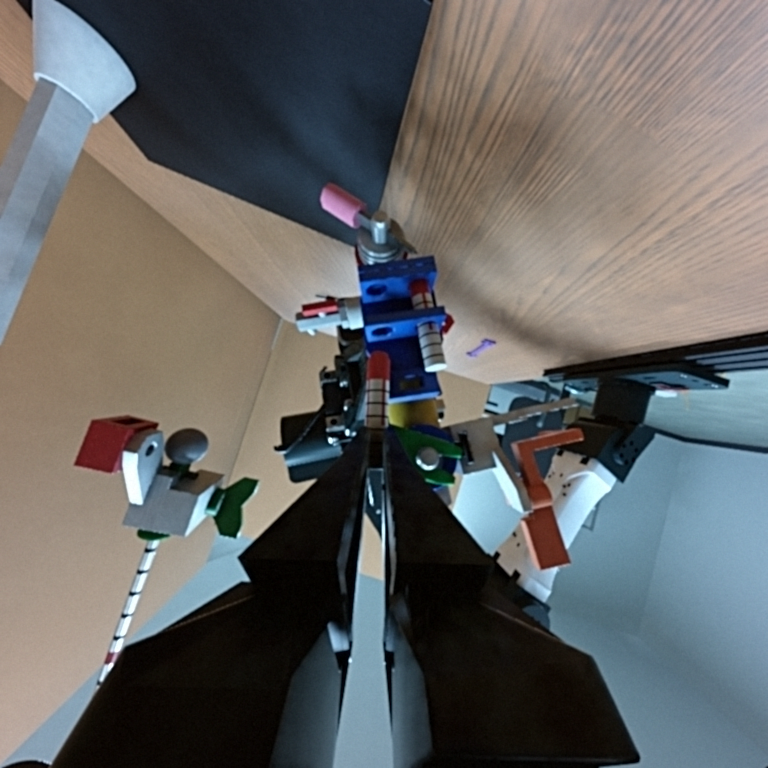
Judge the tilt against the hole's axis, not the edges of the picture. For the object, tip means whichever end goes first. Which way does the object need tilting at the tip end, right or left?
Left
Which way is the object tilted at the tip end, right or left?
Right
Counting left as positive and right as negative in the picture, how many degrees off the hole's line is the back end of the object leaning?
10°
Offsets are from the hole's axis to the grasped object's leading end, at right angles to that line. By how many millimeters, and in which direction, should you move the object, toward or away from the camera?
6 mm away from the camera
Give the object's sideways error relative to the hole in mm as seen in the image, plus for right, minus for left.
-3 mm
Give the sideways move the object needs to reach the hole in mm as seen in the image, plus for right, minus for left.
+3 mm
